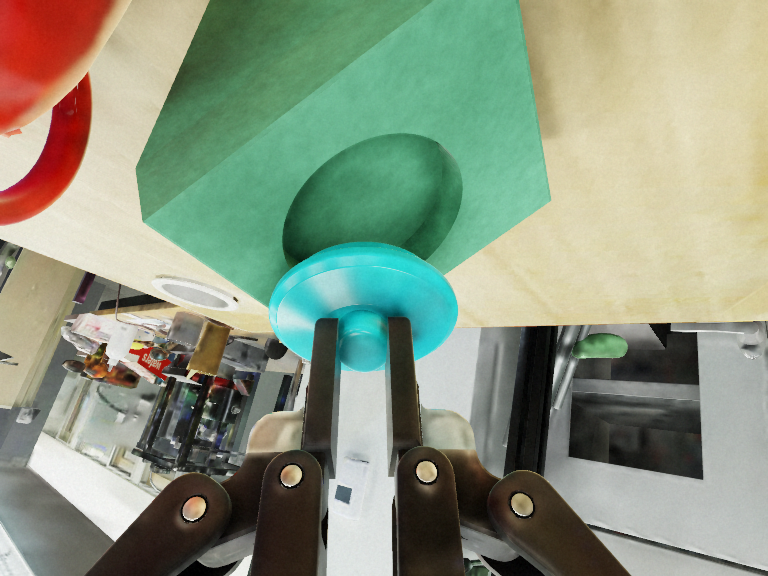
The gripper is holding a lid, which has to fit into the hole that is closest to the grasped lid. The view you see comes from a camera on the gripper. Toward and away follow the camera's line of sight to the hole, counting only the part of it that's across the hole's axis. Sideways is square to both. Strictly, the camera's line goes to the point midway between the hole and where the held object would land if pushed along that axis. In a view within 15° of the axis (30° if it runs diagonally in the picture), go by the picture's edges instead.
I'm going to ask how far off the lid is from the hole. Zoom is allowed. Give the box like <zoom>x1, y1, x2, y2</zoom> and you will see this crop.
<zoom>190, 80, 560, 450</zoom>
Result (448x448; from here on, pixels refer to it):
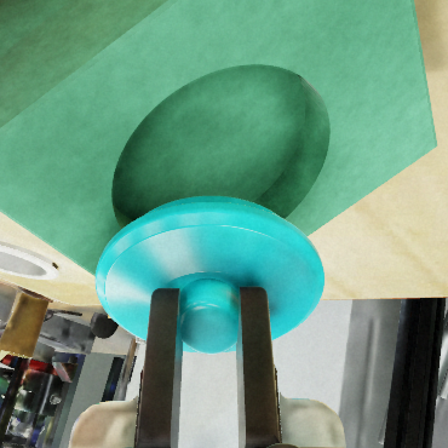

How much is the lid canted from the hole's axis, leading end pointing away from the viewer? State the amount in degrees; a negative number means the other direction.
10

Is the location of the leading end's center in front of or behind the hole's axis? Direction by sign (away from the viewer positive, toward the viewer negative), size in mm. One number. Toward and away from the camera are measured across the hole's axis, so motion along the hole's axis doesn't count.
13.9

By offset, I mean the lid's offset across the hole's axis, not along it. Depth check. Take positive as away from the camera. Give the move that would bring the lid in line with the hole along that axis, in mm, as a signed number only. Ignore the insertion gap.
-13.9

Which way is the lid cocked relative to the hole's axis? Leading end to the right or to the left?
Right

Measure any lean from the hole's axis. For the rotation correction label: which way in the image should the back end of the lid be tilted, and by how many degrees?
Right, 22°

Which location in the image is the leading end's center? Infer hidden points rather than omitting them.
x=211, y=261

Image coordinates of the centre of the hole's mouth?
x=227, y=175

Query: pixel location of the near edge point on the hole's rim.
x=179, y=85

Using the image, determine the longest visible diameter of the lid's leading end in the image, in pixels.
183 px

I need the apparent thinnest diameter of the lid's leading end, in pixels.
121 px

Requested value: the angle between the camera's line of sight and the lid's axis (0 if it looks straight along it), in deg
48°

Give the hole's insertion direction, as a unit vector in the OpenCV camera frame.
[-0.41, -0.68, 0.61]

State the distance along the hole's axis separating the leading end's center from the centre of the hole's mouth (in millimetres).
10.1 mm

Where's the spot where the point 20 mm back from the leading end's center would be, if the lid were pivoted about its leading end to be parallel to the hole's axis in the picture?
x=243, y=319

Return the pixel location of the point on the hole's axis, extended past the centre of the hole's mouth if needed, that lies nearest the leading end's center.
x=244, y=200

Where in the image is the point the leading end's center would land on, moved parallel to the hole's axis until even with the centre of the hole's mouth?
x=197, y=236

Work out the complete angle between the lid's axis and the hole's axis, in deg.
24°
